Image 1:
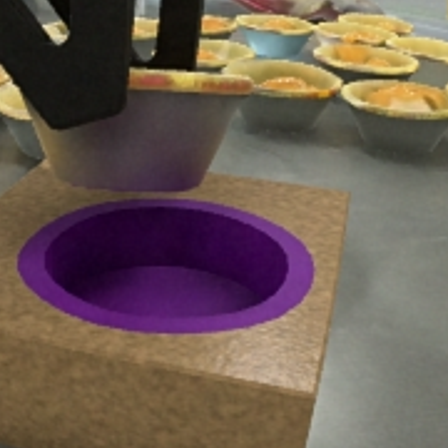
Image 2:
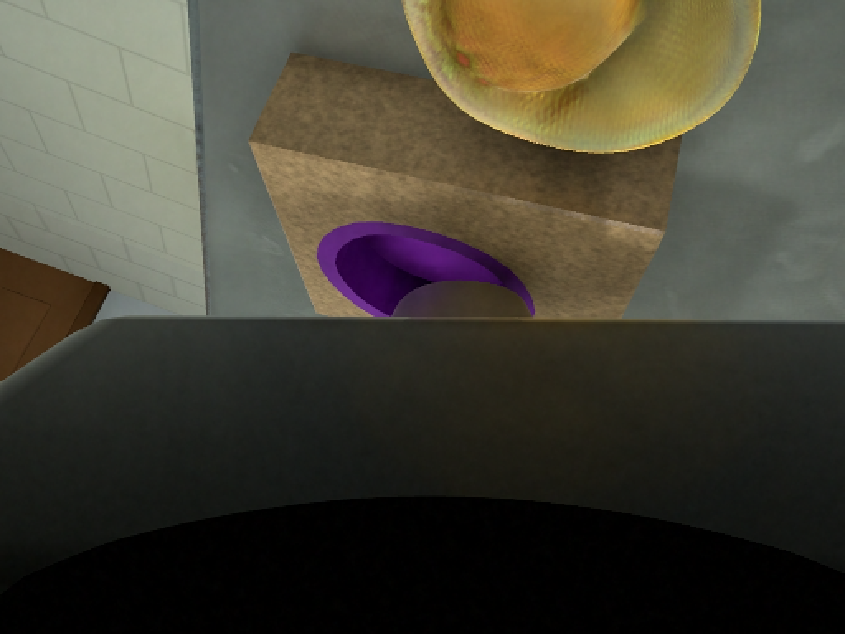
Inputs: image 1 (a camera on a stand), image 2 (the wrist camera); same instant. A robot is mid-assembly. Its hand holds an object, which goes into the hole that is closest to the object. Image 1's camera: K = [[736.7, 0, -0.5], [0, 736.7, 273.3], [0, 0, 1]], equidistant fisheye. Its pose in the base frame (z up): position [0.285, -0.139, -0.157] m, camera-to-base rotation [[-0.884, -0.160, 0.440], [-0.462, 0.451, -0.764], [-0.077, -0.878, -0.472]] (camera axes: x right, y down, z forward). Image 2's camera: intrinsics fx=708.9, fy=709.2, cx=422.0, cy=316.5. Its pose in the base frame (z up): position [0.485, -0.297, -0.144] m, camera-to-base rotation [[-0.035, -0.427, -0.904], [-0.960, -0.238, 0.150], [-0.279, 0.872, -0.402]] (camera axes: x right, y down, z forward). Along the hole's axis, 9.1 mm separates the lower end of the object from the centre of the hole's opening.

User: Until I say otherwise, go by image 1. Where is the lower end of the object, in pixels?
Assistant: x=127, y=183
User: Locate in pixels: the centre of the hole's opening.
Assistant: x=166, y=255
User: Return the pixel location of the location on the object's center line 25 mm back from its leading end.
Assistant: x=131, y=67
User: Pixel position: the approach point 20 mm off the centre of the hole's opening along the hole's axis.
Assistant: x=168, y=161
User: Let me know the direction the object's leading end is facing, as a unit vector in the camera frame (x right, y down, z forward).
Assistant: [-0.02, 0.97, 0.24]
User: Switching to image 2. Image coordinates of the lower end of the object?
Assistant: x=460, y=309
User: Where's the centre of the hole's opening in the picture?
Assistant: x=422, y=289
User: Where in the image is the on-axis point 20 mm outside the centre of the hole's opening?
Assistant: x=400, y=357
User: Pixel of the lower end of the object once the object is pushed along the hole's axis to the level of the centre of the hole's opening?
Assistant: x=470, y=277
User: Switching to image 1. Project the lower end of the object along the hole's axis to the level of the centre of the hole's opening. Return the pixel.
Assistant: x=127, y=222
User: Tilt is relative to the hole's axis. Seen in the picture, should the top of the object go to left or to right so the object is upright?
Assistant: left
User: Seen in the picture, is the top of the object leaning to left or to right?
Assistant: right
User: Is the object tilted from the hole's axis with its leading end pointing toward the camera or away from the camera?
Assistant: Toward
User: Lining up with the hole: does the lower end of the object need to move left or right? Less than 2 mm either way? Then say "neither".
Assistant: Right
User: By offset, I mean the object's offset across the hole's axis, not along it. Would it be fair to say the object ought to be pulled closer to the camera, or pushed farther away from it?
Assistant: pulled
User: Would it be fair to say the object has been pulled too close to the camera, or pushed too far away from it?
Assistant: pushed
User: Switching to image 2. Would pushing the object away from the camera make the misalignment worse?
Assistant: No
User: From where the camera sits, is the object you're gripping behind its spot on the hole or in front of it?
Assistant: In front
